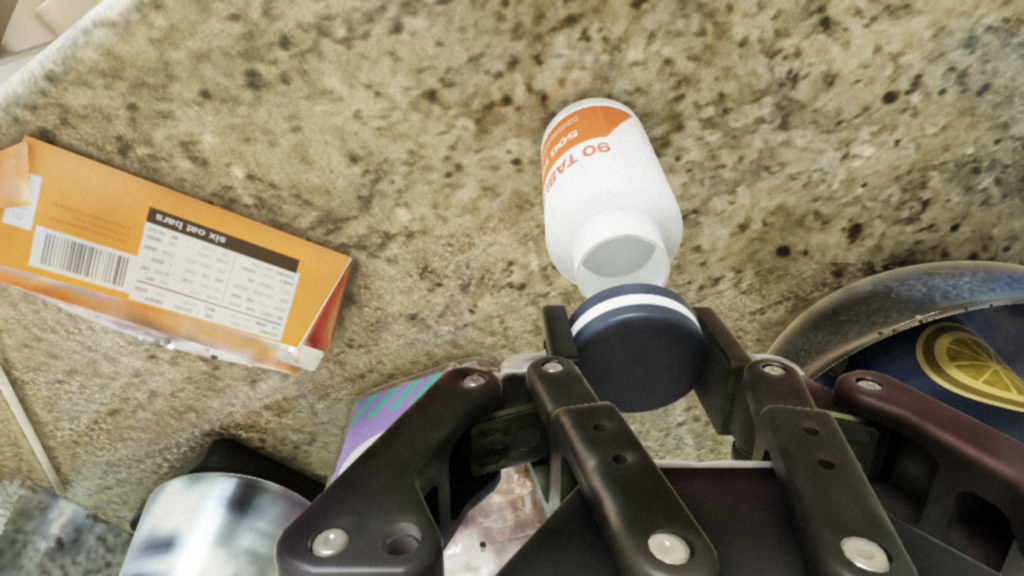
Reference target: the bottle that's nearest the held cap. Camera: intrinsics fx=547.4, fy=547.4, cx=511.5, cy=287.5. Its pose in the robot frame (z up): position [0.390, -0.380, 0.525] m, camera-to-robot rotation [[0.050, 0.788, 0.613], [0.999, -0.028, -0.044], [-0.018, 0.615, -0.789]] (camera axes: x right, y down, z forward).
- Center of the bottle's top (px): (622, 273)
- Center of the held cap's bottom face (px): (629, 334)
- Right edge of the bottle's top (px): (670, 263)
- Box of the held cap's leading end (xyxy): [564, 282, 696, 380]
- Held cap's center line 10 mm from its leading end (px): (635, 358)
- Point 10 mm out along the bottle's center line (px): (626, 292)
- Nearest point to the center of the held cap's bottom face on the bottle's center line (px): (635, 326)
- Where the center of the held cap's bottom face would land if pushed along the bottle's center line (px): (617, 281)

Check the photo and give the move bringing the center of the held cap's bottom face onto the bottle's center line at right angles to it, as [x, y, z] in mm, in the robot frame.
[-3.2, 1.4, 0.0]

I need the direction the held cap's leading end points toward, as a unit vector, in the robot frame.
[0.01, 0.00, -1.00]

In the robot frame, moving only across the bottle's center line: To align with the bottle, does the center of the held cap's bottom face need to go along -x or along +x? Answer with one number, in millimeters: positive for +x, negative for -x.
-3.2

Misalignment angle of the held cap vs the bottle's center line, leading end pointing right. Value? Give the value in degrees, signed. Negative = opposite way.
0

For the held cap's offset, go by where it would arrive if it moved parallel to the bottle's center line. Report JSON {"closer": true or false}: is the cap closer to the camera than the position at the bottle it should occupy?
{"closer": false}

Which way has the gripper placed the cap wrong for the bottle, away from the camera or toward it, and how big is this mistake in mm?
Away from the camera, 2.7 mm.
